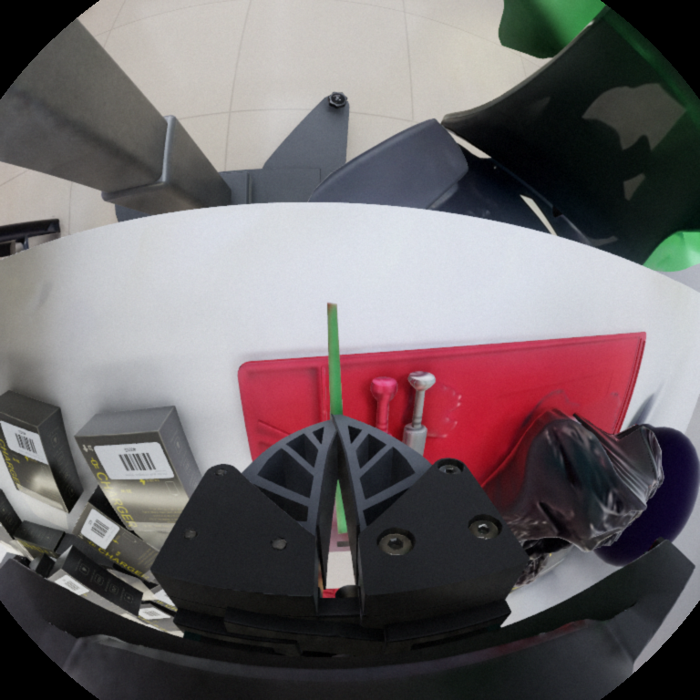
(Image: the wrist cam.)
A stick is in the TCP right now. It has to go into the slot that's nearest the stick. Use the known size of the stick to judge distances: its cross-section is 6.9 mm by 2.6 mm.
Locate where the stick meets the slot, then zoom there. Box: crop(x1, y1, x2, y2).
crop(320, 470, 420, 570)
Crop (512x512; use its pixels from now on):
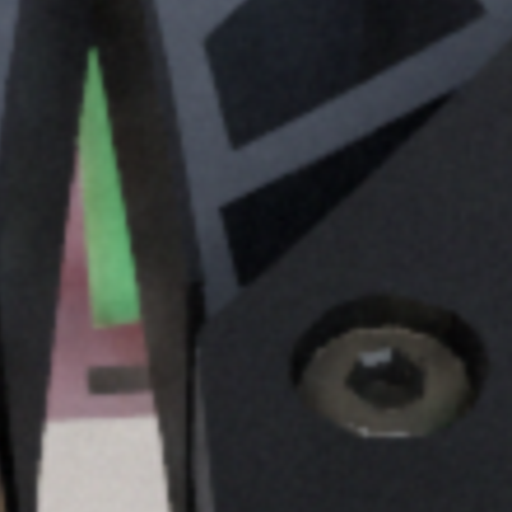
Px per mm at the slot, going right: 9.4
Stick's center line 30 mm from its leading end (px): (108, 145)
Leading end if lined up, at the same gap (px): (123, 365)
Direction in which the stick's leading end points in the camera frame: [0.02, 0.94, 0.33]

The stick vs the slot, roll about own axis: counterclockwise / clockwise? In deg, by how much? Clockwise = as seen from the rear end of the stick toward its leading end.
Clockwise, 1°
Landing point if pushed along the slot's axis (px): (121, 335)
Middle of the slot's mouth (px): (124, 379)
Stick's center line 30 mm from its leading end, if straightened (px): (107, 137)

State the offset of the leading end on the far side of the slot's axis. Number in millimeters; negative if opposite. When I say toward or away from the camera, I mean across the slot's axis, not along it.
6

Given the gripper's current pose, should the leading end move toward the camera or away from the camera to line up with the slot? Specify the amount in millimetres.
Toward, 6 mm
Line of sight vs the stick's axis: 35°
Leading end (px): (120, 321)
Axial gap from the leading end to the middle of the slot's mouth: 3 mm

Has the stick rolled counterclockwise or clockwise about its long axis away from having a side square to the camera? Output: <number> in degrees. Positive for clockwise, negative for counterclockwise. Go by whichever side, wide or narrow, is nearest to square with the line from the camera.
1
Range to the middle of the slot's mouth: 17.3 cm

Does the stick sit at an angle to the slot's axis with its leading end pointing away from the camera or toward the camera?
Away
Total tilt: 2°
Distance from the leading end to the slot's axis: 6 mm
